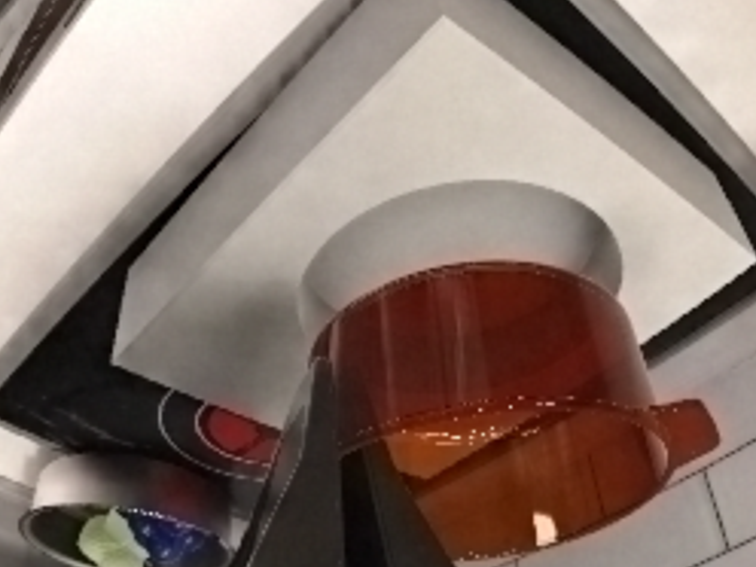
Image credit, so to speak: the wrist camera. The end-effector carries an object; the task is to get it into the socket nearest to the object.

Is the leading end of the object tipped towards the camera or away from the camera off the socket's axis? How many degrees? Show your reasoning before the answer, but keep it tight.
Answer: If it were straight, the object would be seen about 55° from end-on
It's seen about 57° from end-on
Its tail end leans 57 - 55 = 2° away from the camera, so its leading end points towards the camera
Final answer: 2° towards

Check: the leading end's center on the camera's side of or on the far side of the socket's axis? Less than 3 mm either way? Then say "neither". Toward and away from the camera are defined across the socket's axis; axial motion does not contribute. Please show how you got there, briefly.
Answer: Leading end at [470, 357], socket at [463, 303]
Gap along the axis ≈ 12.4 mm
Pushed straight in, it lands at [464, 319]
Its miss has a component of 15.9 px away from the camera
Scale that way ≈ 2.43 px/mm
Offset = 15.9 / 2.43 = 6.5 mm
Final answer: Far side
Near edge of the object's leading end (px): [453, 258]
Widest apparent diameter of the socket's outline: 329 px
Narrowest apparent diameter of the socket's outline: 209 px
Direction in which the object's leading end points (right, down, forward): [-0.03, -0.68, 0.73]
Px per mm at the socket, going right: 4.0
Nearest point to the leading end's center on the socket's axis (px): [470, 342]
